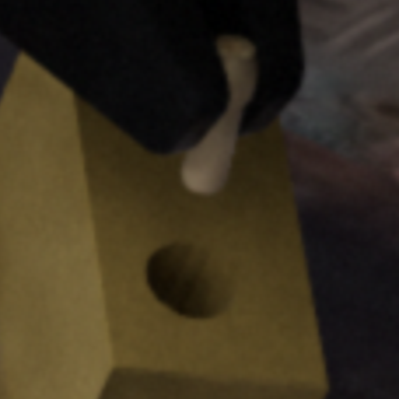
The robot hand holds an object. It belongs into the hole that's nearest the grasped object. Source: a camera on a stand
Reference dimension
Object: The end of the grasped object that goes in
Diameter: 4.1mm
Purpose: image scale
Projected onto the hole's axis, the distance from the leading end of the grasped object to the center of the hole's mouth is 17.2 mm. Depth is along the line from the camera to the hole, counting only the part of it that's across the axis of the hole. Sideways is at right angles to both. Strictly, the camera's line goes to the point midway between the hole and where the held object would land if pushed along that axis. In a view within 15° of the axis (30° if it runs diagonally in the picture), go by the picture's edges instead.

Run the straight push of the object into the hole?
Not yet. Tilt the object's tail end 10° to the right and 9° nearer to the camera, pivoting on its leading end. Move the object 3.1 mm to the right and 4.1 mm further from the camera. Then guide it straight in.
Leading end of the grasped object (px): (202, 182)
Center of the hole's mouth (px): (191, 280)
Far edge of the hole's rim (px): (206, 249)
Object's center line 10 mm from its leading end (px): (222, 95)
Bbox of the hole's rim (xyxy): [146, 243, 236, 319]
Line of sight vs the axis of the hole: 42°
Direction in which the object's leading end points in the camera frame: [-0.17, 0.76, 0.63]
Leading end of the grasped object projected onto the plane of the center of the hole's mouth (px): (148, 295)
